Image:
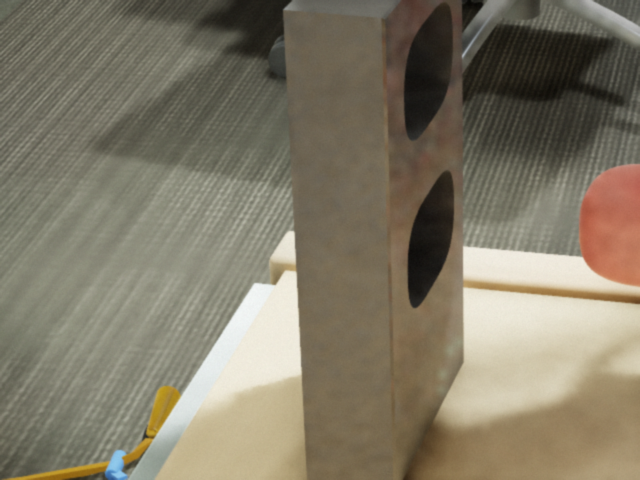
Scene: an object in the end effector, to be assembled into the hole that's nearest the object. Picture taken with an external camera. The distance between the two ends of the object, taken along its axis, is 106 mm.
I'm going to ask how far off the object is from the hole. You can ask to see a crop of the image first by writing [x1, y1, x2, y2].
[290, 60, 640, 410]
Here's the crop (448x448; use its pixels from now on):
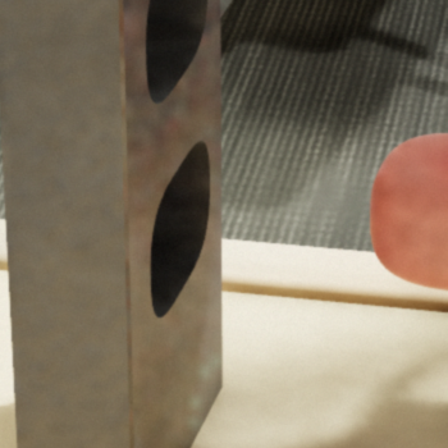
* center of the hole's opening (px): (181, 227)
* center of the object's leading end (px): (372, 201)
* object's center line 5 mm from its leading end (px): (401, 204)
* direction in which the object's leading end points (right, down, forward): [-0.95, -0.11, 0.30]
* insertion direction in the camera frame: [-0.95, -0.11, 0.30]
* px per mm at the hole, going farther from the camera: 1.4
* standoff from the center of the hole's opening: 35 mm
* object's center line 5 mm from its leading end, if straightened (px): (401, 204)
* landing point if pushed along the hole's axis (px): (178, 179)
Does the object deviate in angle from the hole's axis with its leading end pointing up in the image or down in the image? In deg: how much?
0°
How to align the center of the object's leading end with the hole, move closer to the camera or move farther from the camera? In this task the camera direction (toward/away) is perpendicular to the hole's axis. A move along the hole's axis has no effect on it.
farther
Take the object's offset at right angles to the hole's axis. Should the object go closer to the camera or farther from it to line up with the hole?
Farther
